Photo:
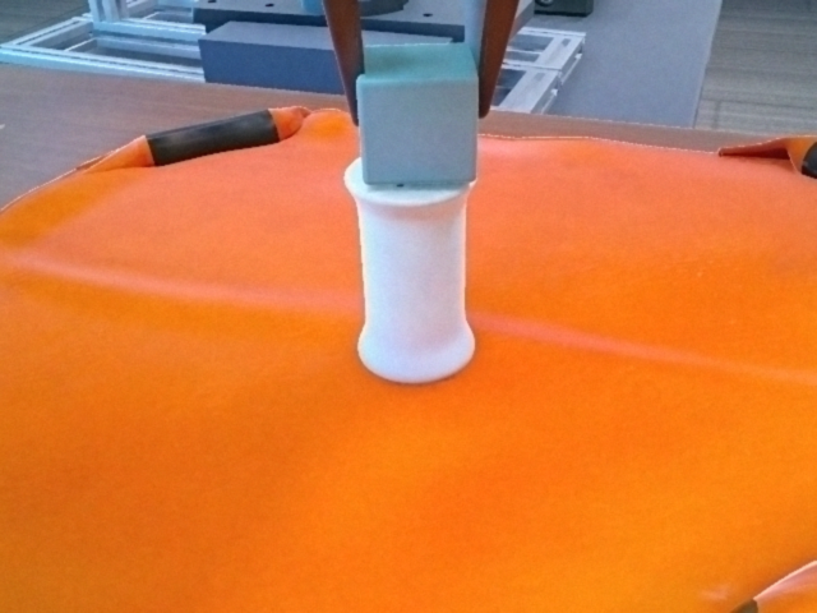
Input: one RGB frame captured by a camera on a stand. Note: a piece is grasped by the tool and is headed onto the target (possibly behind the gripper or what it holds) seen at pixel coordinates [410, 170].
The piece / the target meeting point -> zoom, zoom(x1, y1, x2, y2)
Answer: zoom(280, 0, 580, 300)
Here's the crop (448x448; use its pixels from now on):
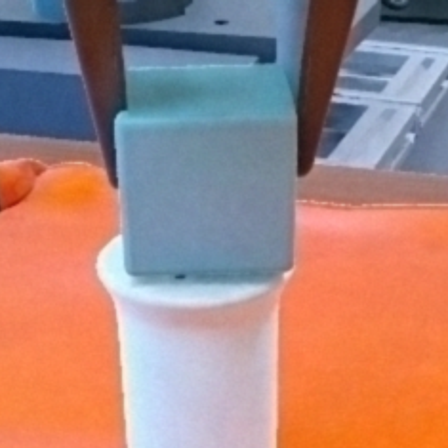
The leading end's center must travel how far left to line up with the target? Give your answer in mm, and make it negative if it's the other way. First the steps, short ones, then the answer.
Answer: Leading end at (209, 242), target at (195, 253)
Gap along the axis ≈ 1.1 mm
Pushed straight on, it lands at (209, 249)
Its miss has a component of 13.8 px right
Scale that way ≈ 6.77 px/mm
Offset = 13.8 / 6.77 = 2.0 mm
So: 2.0
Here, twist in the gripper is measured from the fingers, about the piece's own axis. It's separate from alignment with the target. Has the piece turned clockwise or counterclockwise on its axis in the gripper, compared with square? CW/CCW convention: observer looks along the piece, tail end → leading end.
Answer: Clockwise
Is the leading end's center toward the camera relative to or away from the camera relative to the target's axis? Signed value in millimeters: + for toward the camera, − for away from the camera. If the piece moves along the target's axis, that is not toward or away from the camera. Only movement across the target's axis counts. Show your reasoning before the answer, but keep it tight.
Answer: Leading end at (209, 242), target at (195, 253)
Gap along the axis ≈ 1.1 mm
Pushed straight on, it lands at (209, 249)
Its miss has a component of 4.0 px away from the camera
Scale that way ≈ 2.89 px/mm
Offset = 4.0 / 2.89 = 1.4 mm
So: -1.4
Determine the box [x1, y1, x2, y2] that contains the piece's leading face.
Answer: [124, 208, 295, 280]
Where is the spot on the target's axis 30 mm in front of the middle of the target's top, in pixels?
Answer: (188, 48)
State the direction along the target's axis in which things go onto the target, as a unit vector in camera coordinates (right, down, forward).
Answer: [0.04, 0.83, 0.56]
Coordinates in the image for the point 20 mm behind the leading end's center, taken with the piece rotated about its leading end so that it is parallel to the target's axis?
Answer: (205, 109)
